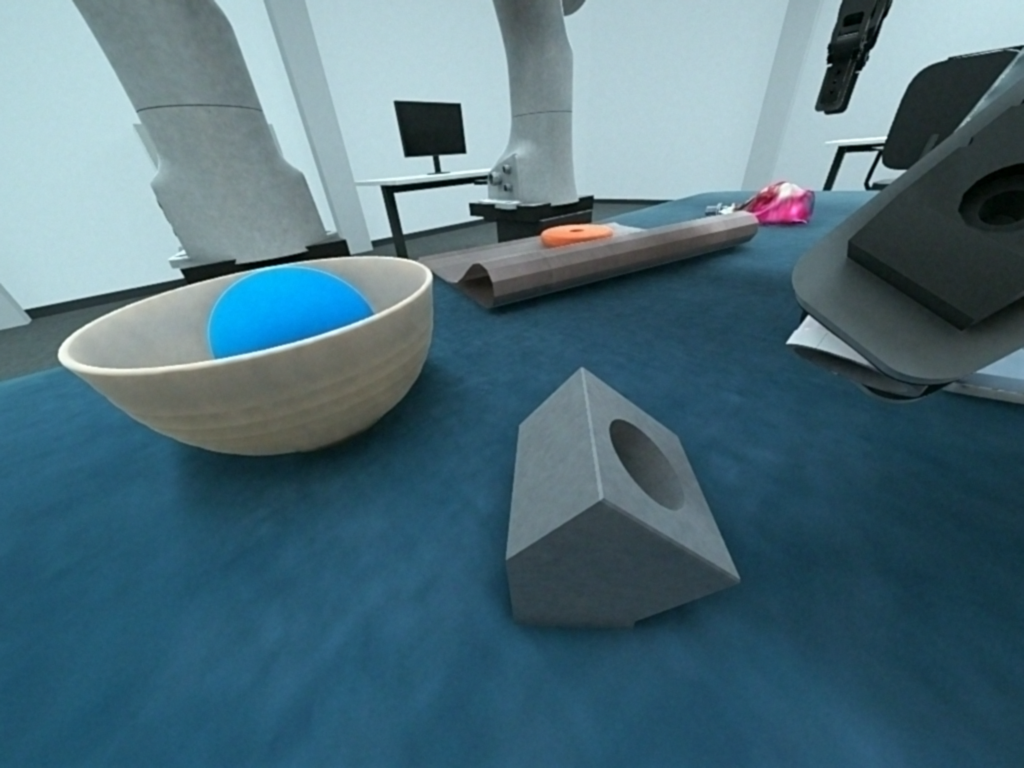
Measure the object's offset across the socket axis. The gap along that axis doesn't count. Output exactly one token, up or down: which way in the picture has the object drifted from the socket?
down
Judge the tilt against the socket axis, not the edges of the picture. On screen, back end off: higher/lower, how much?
Higher, 21.5°
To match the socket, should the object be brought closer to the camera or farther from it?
Farther
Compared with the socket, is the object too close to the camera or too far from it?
Too close
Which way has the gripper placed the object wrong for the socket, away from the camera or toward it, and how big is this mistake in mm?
Toward the camera, 1.0 mm.
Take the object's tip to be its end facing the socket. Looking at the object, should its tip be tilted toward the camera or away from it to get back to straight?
away
